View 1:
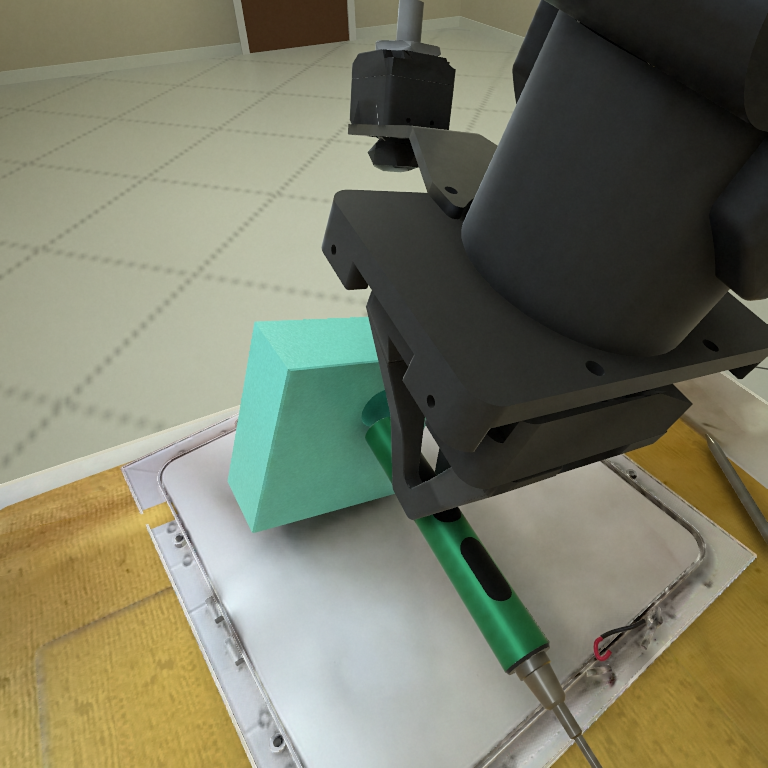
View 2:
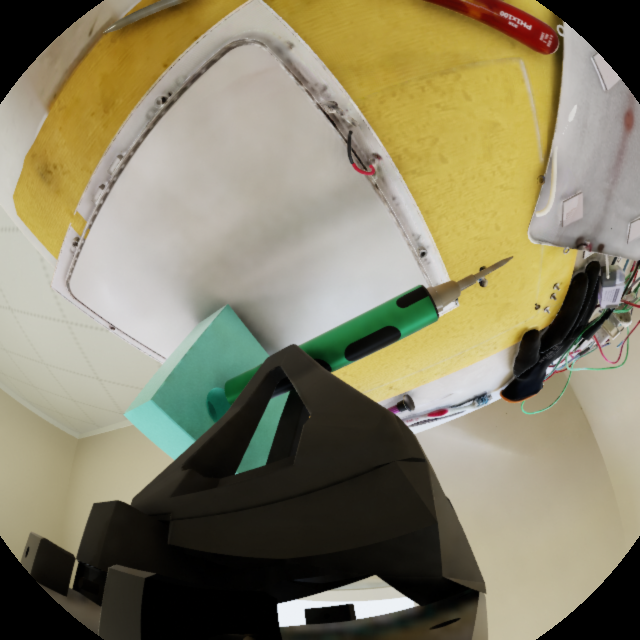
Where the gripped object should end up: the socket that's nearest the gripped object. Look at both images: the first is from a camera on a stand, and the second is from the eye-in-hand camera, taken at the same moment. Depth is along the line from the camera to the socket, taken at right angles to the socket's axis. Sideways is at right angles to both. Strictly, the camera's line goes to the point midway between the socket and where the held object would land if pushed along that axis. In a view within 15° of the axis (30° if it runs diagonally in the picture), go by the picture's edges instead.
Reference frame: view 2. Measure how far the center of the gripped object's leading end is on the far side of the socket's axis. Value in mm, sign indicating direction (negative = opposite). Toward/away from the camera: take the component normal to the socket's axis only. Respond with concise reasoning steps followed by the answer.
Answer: View 2: leading end at (234, 395), socket at (222, 407)
View 1: leading end at (382, 429), socket at (382, 408)
Let g be the gap along the axis, d the offset away from view 2's camera, and s the offset downward in view 2
s ≈ -3.1 mm
In view 2 it looks 7.8 mm out along the axis: 0.7 g + 0.71 d + 0.01 s = 7.8
In view 1 it looks -5.5 mm across the axis (right is positive): -0.97 d - 0.23 s = -5.5
Solving: g = 4.7 mm, d = 6.4 mm
Answer: 6.4
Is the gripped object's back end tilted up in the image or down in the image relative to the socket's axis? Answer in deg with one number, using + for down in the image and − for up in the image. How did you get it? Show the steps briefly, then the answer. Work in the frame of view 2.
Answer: Leading end at (234, 395)
50 mm back along its center line: (327, 353)
If it were straight, that would be at (324, 357)
The difference has a component of 3.2 px up in the image
At about 2.51 px/mm, that's 3.2 / 2.51 = 1.3 mm
Its back end leans asin(1.3 / 50) = 1° that way, so its leading end points down in the image
Answer: -1
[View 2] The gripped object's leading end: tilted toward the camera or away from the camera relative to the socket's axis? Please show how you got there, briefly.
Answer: If it were straight, the gripped object would be seen about 48° from end-on
It's seen about 54° from end-on
Its back end leans 54 - 48 = 6° away from the camera, so its leading end points toward the camera
Answer: toward
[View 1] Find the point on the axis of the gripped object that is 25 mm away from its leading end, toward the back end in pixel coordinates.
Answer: (412, 477)
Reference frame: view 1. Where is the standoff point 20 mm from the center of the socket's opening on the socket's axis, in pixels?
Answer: (409, 440)
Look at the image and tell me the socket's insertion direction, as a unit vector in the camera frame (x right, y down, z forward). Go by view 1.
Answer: [-0.52, -0.59, 0.62]
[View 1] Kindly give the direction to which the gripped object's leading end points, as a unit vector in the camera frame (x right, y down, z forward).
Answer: [-0.46, -0.67, 0.58]
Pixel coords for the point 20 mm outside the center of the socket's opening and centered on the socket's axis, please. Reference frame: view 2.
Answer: (252, 395)
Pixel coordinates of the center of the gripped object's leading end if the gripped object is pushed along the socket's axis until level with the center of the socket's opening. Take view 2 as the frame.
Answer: (228, 397)
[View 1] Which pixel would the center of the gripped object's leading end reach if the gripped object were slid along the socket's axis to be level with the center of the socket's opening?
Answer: (376, 421)
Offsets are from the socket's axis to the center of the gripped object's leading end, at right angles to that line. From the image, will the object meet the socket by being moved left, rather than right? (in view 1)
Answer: No
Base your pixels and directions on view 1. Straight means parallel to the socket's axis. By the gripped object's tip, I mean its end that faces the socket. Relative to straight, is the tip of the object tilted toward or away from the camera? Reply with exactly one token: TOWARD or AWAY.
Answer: TOWARD
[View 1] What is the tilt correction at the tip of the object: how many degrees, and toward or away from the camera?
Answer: 3° away from the camera
